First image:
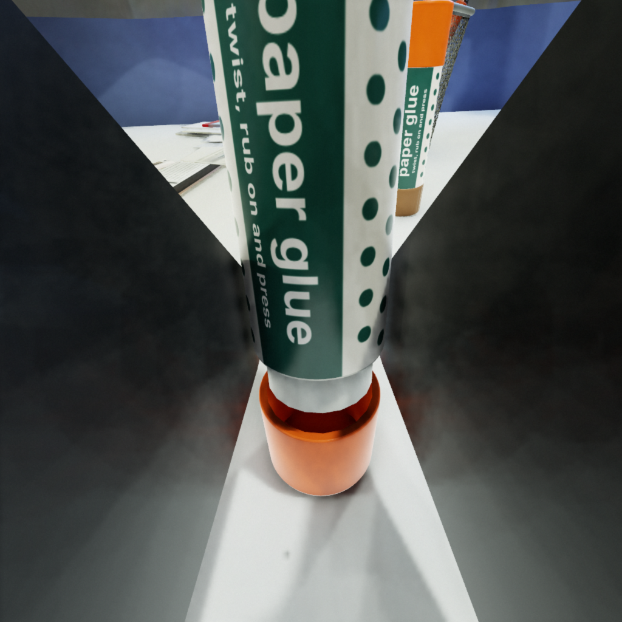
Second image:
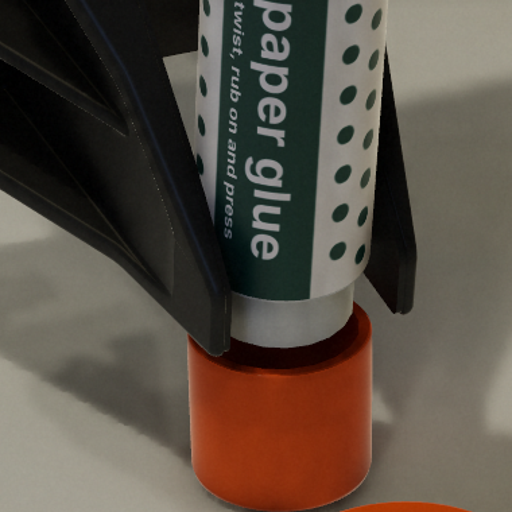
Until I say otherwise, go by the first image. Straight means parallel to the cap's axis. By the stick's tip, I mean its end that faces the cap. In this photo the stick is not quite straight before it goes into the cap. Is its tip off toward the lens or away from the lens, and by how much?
Toward the lens, 8°
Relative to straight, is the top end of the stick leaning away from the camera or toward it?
It leans 8 degrees away from the camera.
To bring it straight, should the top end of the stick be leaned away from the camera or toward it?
Lean it 8 degrees toward the camera.
